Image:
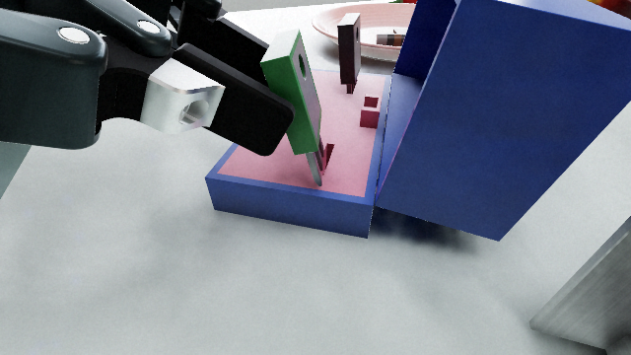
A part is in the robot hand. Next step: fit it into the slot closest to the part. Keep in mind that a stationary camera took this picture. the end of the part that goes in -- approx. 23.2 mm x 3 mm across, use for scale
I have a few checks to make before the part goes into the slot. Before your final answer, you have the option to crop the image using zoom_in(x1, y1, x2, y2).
zoom_in(190, 0, 460, 270)
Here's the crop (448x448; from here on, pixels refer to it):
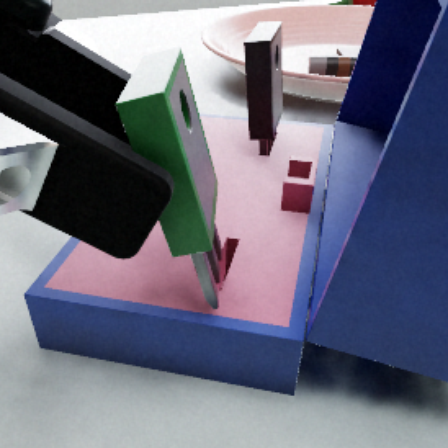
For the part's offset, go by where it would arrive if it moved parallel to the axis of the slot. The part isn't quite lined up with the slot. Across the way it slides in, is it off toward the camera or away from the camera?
toward
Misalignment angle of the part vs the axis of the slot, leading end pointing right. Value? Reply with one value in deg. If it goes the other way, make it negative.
14.7
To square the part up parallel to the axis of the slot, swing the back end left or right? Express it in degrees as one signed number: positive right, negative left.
14.7
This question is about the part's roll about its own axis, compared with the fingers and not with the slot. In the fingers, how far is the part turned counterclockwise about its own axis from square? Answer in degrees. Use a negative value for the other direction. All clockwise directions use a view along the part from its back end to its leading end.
2.2
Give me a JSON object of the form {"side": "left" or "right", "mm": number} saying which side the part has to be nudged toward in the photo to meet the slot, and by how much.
{"side": "right", "mm": 2}
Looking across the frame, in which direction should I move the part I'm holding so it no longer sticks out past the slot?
To the right.
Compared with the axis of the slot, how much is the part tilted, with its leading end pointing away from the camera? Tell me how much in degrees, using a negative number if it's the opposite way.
-0.1
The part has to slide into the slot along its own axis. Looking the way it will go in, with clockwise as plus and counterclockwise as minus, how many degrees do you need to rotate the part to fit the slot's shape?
+10.3°
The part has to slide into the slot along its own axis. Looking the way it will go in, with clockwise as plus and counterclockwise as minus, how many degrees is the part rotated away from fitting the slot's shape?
-10.3°
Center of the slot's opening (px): (224, 262)
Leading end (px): (217, 282)
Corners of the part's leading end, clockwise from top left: (216, 258), (223, 257), (219, 309), (212, 310)
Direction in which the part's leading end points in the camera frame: [0.25, 0.75, 0.61]
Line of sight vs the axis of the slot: 53.9°
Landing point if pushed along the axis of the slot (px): (217, 286)
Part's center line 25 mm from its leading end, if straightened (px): (219, 197)
